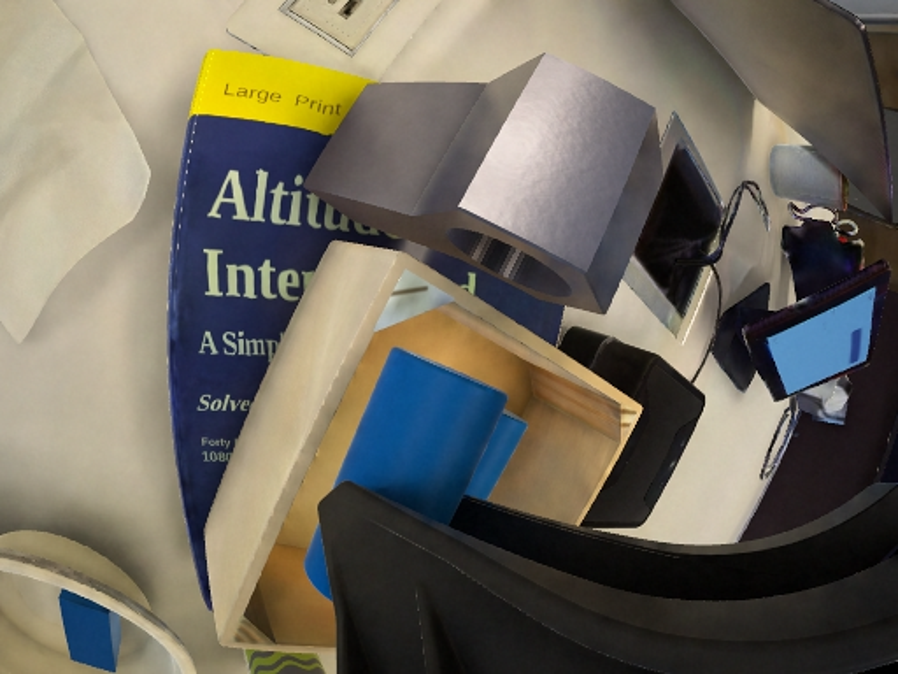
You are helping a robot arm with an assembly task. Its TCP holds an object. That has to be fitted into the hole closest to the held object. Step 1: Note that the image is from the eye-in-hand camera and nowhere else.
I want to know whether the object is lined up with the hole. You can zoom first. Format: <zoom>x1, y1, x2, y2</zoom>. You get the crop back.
<zoom>280, 180, 700, 600</zoom>
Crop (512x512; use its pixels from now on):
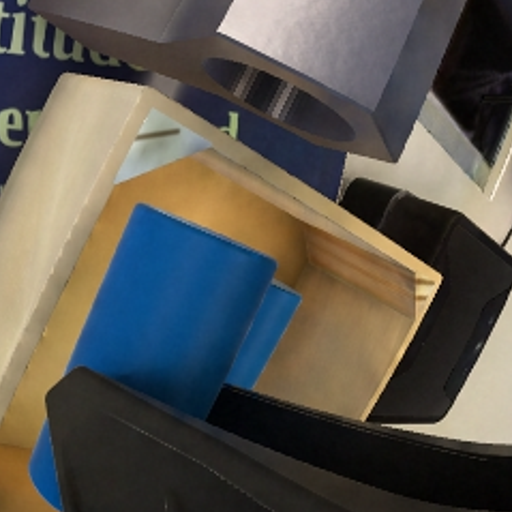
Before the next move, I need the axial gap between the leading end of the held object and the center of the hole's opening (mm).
28.3 mm
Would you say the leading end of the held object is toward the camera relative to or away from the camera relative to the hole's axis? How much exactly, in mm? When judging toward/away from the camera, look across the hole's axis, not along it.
toward, 2.3 mm
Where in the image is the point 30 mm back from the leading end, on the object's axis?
(147, 371)
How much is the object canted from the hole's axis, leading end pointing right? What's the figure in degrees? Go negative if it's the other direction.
-4
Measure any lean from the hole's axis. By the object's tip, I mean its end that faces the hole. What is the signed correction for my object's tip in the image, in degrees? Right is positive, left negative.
4°
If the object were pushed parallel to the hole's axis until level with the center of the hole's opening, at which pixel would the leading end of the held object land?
(276, 98)
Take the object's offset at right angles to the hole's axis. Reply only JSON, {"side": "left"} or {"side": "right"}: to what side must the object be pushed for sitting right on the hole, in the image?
{"side": "right"}
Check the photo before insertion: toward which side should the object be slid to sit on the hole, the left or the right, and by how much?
The right, 0.6 mm
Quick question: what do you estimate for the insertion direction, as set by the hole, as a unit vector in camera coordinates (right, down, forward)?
[0.46, -0.89, 0.00]
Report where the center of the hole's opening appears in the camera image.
(277, 101)
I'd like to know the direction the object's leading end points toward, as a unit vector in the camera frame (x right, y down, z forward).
[0.39, -0.92, 0.04]
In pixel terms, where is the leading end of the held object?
(208, 230)
